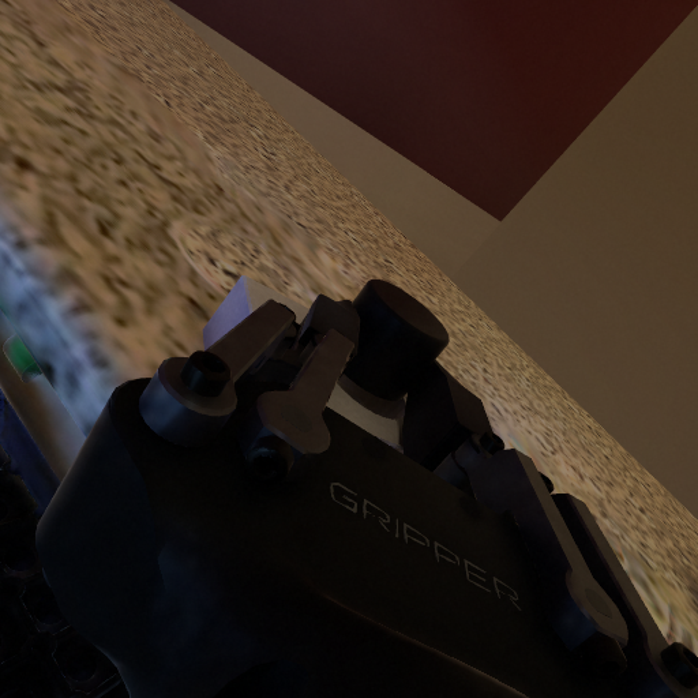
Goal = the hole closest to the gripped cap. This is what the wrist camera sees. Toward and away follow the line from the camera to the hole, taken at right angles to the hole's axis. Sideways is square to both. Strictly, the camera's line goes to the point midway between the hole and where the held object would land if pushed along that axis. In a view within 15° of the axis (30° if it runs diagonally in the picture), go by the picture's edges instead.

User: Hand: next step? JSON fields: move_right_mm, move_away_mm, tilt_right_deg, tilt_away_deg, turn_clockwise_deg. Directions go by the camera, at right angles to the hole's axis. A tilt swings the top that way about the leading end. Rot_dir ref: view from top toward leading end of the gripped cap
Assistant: {"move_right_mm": 1.6, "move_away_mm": -1.8, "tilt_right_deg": 4, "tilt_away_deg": 0, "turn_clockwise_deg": 0}
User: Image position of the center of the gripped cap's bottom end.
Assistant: [365, 366]
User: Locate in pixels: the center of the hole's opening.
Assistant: [363, 376]
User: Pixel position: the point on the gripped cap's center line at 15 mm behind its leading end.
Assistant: [393, 331]
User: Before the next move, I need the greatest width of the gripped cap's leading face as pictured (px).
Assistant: 97
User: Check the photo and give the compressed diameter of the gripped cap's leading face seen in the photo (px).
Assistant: 36
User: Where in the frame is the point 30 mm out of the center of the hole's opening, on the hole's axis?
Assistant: [425, 307]
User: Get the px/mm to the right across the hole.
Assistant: 3.2
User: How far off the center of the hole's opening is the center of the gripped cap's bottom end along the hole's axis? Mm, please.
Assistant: 2.3 mm
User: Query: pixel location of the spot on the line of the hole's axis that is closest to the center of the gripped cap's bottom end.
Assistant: [367, 371]
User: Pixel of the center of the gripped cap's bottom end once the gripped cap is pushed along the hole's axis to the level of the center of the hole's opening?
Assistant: [360, 371]
